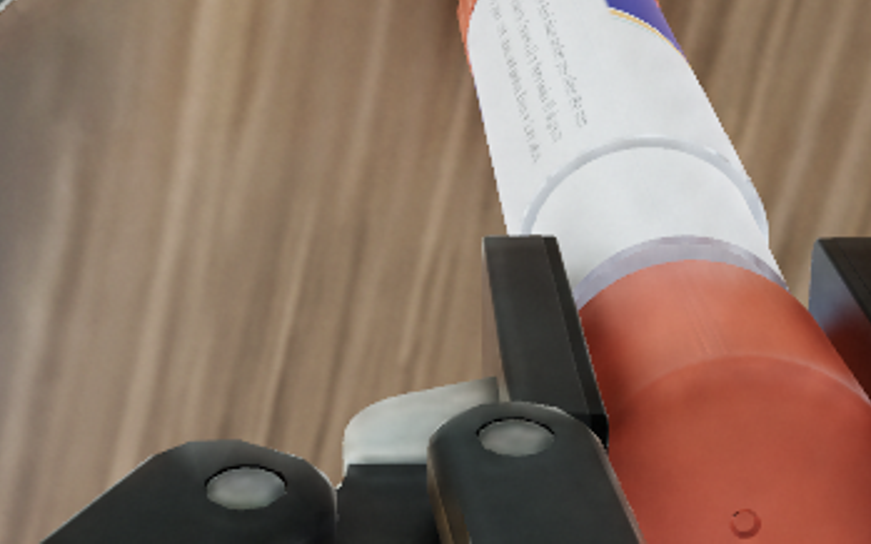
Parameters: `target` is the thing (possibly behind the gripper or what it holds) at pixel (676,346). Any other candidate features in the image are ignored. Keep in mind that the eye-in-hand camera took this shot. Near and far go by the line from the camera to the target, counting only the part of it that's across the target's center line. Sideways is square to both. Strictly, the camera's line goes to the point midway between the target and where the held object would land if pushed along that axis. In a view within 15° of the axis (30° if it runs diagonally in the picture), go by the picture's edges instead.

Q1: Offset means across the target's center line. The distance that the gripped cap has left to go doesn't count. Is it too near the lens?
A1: No
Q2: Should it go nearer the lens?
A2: Yes
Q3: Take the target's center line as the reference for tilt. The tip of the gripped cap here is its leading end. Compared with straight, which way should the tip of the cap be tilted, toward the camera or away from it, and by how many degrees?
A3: Toward the camera, 11°
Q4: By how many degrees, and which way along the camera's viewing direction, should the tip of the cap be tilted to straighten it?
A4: 11° toward the camera
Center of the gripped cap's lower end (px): (690, 400)
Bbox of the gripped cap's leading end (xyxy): [543, 259, 839, 537]
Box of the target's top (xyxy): [551, 235, 801, 452]
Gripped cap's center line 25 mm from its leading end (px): (743, 519)
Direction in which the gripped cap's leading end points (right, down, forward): [0.05, -0.17, 0.98]
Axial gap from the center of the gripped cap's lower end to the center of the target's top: 4.7 mm
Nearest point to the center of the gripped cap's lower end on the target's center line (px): (686, 373)
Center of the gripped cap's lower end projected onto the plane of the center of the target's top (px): (680, 373)
